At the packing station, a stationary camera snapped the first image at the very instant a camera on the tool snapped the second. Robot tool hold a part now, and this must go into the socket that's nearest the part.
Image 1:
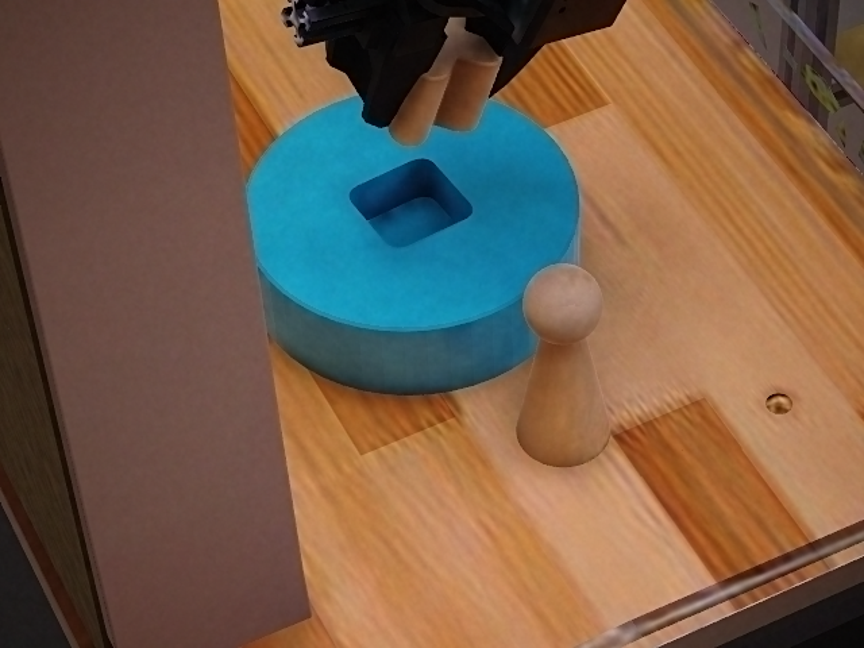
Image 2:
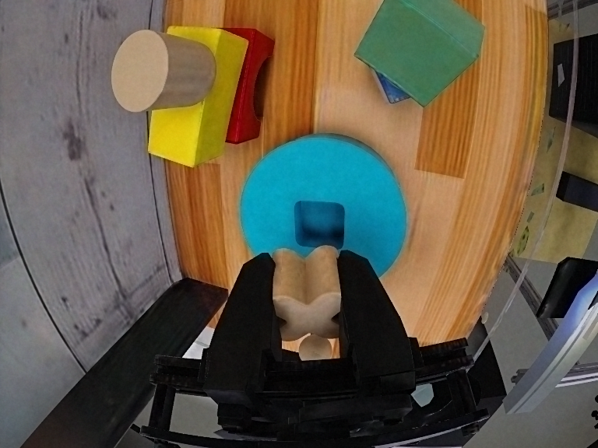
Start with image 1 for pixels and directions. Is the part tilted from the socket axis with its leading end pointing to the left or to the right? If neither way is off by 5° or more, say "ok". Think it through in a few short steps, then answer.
Leading end at [415, 104]
10 mm back along its center line: [425, 77]
If it were straight, that would be at [413, 76]
The difference has a component of 11.4 px to the right
At about 3.91 px/mm, that's 11.4 / 3.91 = 2.9 mm
Its back end leans asin(2.9 / 10) = 17° that way, so its leading end points to the left
Final answer: Left
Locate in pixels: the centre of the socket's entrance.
[410, 202]
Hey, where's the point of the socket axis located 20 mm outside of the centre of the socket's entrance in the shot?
[406, 150]
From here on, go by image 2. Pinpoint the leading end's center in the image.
[306, 272]
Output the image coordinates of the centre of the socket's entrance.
[319, 225]
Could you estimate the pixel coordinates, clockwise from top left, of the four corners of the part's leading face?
[269, 249], [337, 243], [337, 291], [279, 295]
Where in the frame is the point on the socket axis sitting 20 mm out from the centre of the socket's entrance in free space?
[311, 243]
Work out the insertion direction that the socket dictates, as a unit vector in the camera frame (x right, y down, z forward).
[0.24, -0.40, 0.88]
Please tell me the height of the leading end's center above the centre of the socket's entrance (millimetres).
38.5
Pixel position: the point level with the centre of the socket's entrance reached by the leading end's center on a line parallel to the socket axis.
[322, 231]
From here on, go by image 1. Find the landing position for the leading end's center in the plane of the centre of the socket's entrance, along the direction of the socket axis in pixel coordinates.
[422, 207]
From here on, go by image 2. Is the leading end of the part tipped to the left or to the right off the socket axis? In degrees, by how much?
17° left
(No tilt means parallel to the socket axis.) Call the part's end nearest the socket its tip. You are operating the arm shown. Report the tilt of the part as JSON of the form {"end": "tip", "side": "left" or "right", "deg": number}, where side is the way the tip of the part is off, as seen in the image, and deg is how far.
{"end": "tip", "side": "left", "deg": 17}
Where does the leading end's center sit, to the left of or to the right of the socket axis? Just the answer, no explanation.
Right
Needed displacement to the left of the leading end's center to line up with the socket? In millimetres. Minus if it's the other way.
+2.7
